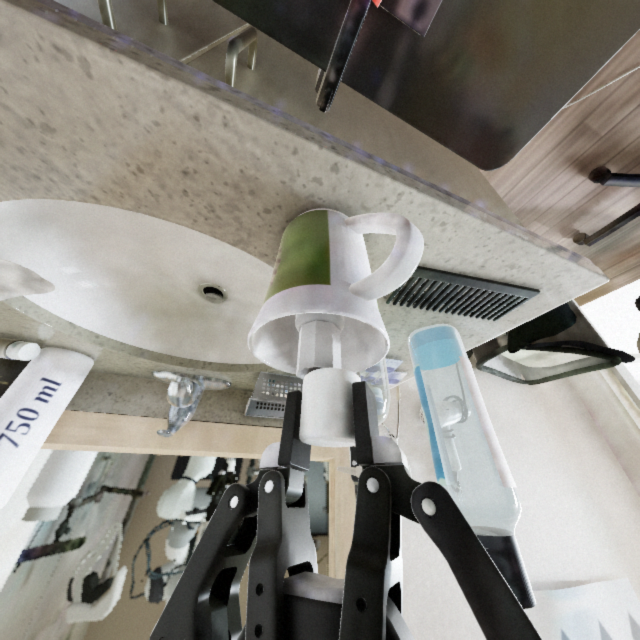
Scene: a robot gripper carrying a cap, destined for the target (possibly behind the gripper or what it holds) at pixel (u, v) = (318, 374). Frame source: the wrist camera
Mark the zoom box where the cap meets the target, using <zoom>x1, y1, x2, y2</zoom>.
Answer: <zoom>270, 320, 420, 470</zoom>
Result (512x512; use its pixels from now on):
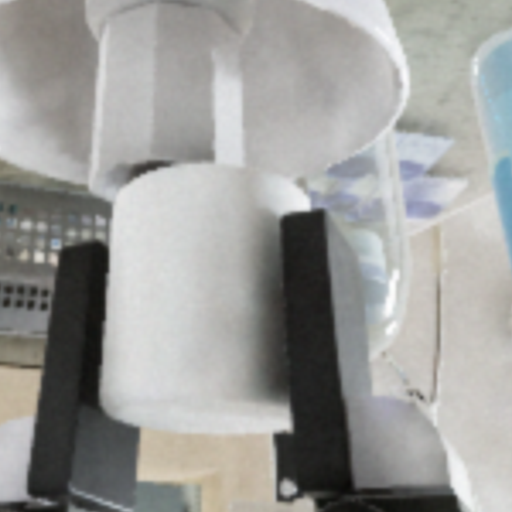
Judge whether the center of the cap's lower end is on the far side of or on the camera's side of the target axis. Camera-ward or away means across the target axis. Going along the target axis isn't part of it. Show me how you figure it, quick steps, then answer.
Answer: Leading end at [212, 201], target at [165, 187]
Gap along the axis ≈ 4.2 mm
Pushed straight on, it lands at [211, 178]
Its miss has a component of 9.3 px towards the camera
Scale that way ≈ 2.06 px/mm
Offset = 9.3 / 2.06 = 4.5 mm
Answer: Camera's side
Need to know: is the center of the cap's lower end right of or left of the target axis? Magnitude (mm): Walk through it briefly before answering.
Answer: Leading end at [212, 201], target at [165, 187]
Gap along the axis ≈ 4.2 mm
Pushed straight on, it lands at [211, 178]
Its miss has a component of 46.1 px right
Scale that way ≈ 5.52 px/mm
Offset = 46.1 / 5.52 = 8.4 mm
Answer: Right, 8.4 mm
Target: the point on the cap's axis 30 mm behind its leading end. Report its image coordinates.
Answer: [210, 387]
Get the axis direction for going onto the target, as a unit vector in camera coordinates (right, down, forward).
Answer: [0.02, -0.83, 0.56]
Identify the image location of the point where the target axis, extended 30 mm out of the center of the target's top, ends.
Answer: [161, 364]
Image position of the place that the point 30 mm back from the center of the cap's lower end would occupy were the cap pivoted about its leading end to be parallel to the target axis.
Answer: [214, 389]
